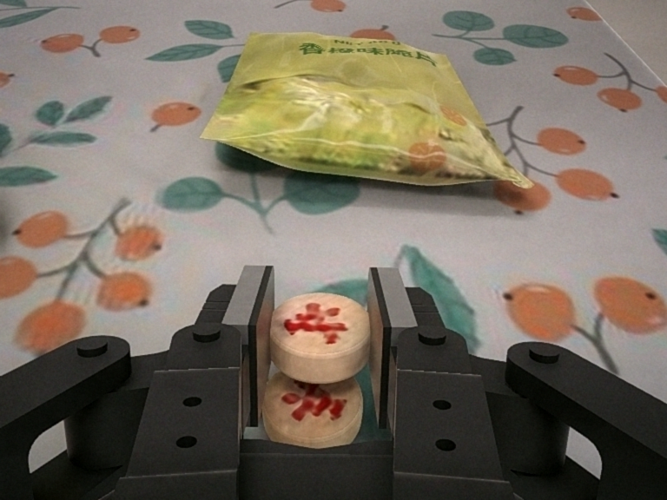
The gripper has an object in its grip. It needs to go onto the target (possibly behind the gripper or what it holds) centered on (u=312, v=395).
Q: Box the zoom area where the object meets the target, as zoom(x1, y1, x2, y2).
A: zoom(190, 260, 400, 470)
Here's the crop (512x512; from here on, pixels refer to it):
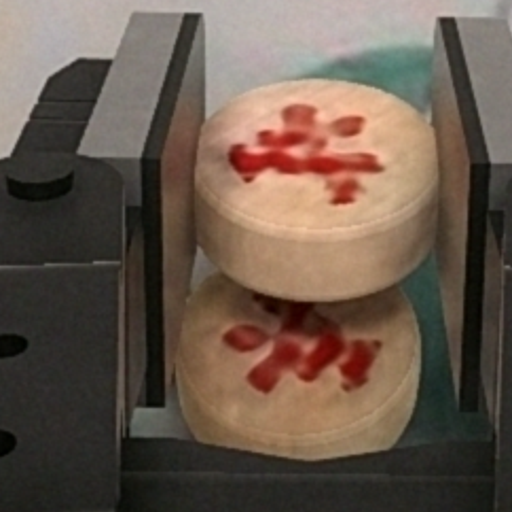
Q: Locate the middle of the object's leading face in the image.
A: [316, 223]
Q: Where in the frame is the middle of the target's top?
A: [297, 330]
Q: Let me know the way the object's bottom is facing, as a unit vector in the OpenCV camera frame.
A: [-0.02, 0.86, 0.51]
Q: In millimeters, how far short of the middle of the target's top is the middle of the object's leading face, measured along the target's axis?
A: 9.6 mm
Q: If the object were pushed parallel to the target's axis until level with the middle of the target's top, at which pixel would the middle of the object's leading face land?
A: [316, 286]
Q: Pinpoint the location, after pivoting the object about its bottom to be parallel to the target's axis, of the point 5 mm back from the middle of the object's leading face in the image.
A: [316, 188]
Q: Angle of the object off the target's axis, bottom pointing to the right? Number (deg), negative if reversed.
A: -0.4
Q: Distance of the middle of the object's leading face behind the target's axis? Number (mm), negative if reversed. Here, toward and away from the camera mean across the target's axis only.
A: 5.5
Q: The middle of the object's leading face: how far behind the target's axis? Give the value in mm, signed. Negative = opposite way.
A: 5.5
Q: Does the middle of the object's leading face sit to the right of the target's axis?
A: Yes
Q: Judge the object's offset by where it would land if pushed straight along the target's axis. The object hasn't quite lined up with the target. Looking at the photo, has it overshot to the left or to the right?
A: It has overshot to the right.
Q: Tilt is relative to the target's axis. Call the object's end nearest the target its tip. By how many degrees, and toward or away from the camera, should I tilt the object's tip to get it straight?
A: 9.0 degrees, away from the camera.
